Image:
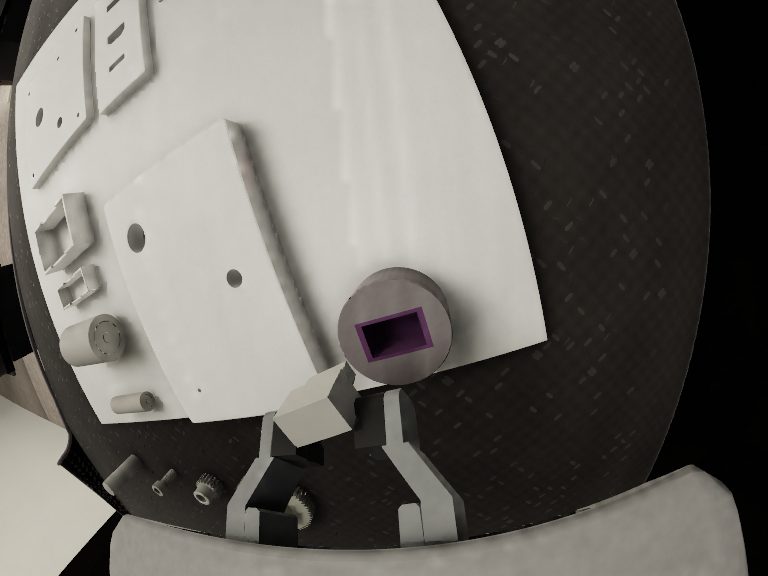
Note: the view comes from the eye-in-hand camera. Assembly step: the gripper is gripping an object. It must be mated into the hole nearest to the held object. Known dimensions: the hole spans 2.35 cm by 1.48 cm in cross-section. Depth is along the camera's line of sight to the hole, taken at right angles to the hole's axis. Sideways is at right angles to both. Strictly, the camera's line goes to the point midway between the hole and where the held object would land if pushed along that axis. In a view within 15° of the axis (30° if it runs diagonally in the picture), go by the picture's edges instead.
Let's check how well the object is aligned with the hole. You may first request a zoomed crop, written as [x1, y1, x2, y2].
[240, 270, 470, 500]
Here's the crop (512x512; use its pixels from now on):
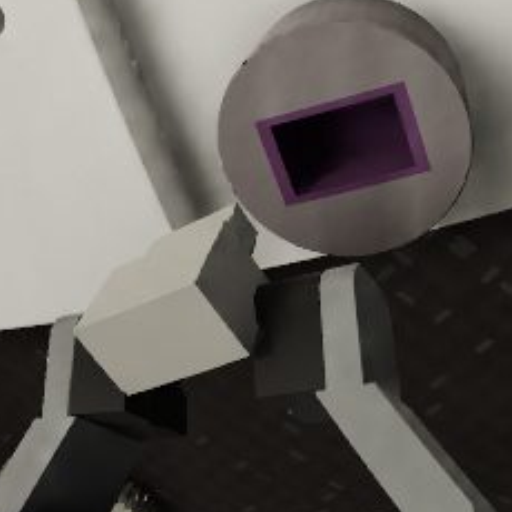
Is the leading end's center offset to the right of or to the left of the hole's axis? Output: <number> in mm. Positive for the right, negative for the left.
-15
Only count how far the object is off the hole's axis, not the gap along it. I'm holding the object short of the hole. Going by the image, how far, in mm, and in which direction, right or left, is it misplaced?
15 mm, left
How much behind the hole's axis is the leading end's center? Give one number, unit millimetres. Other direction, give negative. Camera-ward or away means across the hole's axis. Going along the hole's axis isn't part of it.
12
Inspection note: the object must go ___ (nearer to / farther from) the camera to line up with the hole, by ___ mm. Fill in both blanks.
Nearer to, 12 mm
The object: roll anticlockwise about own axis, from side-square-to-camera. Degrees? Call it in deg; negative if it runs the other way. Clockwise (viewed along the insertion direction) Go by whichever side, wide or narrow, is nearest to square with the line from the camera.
-34
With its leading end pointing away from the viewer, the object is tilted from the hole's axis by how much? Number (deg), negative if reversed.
-1
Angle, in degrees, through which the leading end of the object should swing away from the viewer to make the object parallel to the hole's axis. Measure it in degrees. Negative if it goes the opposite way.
1
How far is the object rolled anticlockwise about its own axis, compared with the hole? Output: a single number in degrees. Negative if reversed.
12
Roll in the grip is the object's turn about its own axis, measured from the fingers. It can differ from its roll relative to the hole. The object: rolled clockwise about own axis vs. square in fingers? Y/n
No
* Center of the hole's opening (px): (342, 146)
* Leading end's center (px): (208, 242)
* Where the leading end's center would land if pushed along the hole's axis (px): (245, 171)
